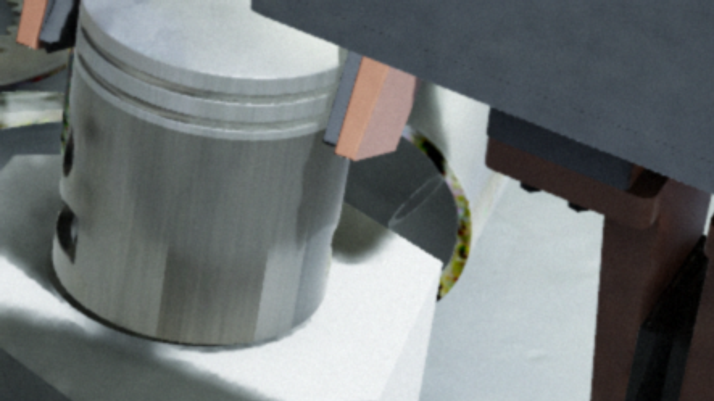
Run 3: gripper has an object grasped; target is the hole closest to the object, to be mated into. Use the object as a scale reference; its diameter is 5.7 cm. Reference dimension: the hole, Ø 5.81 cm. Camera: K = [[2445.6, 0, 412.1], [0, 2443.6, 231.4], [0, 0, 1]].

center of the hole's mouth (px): (185, 268)
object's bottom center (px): (190, 267)
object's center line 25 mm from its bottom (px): (205, 163)
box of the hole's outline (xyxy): [45, 197, 323, 346]
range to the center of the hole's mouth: 51.2 cm
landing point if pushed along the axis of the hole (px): (189, 276)
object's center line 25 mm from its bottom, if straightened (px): (202, 162)
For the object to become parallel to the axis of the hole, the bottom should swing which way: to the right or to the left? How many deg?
1° right
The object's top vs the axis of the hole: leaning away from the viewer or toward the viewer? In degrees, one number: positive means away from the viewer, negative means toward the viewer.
0
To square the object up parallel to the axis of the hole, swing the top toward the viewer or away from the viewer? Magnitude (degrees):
0°
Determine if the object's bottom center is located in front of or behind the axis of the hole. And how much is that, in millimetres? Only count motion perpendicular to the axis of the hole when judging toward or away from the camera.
3 mm in front
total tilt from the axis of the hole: 1°
